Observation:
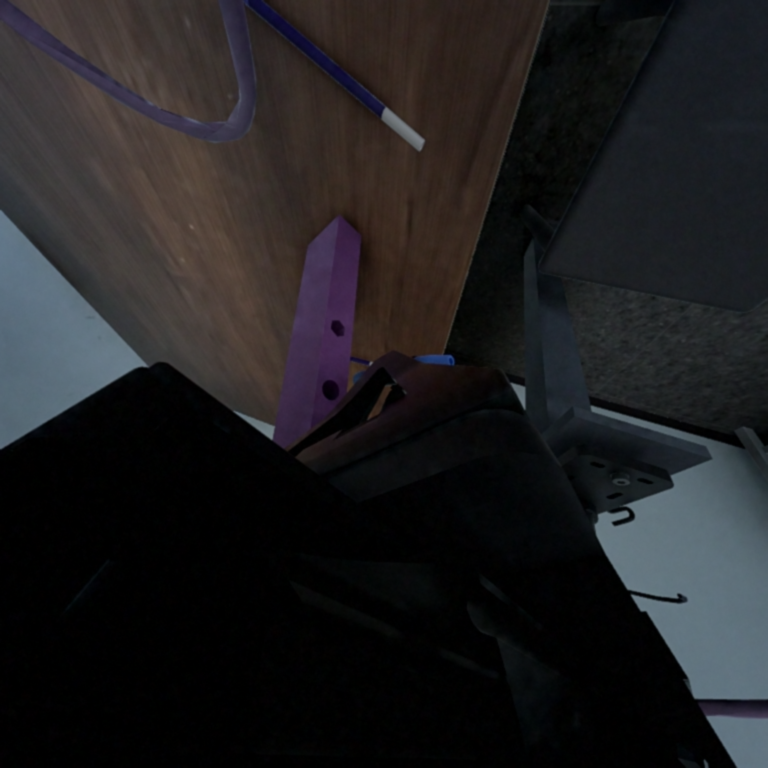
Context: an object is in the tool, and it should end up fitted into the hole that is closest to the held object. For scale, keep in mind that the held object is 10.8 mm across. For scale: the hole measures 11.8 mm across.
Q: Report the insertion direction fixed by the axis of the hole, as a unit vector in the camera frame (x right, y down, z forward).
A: [-0.75, 0.20, 0.64]
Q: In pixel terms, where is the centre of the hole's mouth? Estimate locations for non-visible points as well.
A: (331, 390)
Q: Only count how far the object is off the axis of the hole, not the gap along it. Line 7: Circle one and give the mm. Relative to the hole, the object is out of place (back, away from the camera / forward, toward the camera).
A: Back, away from the camera, 3.3 mm
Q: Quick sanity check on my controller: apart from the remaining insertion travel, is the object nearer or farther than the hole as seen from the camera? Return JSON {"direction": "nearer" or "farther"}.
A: {"direction": "farther"}
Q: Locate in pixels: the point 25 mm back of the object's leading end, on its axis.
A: (393, 373)
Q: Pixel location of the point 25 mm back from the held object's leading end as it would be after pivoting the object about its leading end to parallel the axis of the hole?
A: (396, 369)
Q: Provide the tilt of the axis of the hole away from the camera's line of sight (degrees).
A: 39
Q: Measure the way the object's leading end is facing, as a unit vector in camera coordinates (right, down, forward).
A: [-0.69, 0.12, 0.71]
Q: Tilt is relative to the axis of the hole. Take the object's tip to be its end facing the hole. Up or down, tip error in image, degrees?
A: Up 3°
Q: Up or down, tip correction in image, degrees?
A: Down 3°
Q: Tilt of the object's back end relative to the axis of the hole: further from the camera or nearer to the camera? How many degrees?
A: 6° nearer
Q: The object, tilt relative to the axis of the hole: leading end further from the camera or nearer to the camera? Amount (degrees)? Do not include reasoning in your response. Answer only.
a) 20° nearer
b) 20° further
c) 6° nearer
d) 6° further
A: d
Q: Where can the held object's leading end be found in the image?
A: (359, 380)
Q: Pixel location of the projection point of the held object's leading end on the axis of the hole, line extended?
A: (355, 382)
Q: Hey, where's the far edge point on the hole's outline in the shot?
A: (338, 387)
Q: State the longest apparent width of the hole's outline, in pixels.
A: 21
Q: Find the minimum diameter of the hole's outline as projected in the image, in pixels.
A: 17
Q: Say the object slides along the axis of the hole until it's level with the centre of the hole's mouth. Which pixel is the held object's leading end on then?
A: (335, 387)
